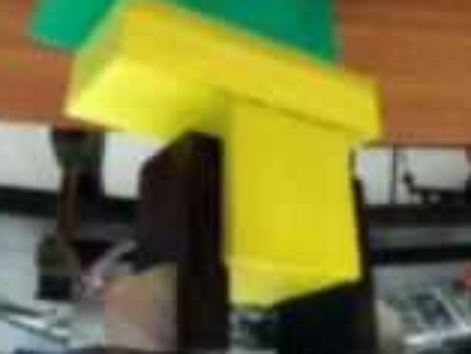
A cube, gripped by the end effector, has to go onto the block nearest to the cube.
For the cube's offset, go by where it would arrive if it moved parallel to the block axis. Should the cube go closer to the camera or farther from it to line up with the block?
Closer
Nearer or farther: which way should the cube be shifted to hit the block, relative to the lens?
Nearer
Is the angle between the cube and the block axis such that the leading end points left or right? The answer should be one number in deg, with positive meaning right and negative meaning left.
-1.6
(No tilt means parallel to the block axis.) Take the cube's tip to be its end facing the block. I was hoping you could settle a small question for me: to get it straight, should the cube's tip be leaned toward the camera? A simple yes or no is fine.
Yes
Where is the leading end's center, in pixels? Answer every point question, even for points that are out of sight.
x=249, y=144
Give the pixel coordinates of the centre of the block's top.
x=227, y=129
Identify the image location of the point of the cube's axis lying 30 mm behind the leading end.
x=253, y=287
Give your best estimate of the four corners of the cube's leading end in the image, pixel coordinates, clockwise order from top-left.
x=154, y=152, x=228, y=93, x=348, y=133, x=264, y=181
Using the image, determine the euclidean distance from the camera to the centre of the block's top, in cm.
11.5 cm
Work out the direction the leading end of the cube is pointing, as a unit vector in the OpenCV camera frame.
[-0.03, -0.79, 0.61]
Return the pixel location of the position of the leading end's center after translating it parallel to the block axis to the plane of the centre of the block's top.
x=249, y=135
